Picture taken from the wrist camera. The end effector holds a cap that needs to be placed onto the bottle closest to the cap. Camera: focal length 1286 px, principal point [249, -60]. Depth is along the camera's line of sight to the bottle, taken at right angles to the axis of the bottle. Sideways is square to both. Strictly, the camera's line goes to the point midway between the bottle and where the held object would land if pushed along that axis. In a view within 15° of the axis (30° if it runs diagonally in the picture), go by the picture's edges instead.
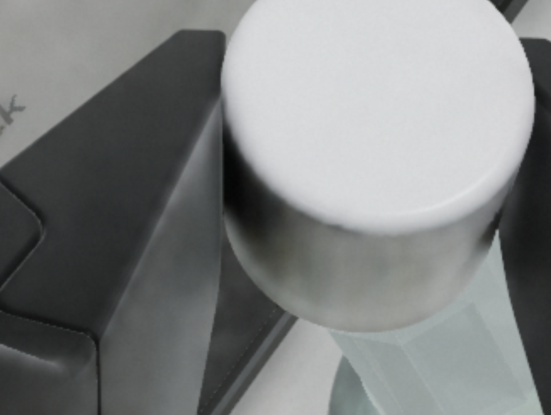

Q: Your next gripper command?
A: Tilt the cap's top 15° to the left and 22° further from the camera, pivoting on its lower end. Then push it straight on.
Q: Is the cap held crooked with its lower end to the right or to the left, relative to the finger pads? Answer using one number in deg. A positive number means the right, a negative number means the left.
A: 1
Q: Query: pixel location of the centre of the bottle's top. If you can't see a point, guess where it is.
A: [395, 251]
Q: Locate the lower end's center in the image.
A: [358, 199]
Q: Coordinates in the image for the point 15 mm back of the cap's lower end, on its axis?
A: [371, 118]
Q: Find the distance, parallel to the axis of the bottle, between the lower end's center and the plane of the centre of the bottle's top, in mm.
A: 7.7 mm
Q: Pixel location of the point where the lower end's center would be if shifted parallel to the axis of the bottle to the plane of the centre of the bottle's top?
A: [387, 248]
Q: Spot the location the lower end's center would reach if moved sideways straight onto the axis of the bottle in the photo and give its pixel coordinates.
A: [366, 202]
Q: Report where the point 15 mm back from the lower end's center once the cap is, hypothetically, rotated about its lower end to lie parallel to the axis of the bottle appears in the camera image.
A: [292, 89]
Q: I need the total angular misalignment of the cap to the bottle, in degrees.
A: 26
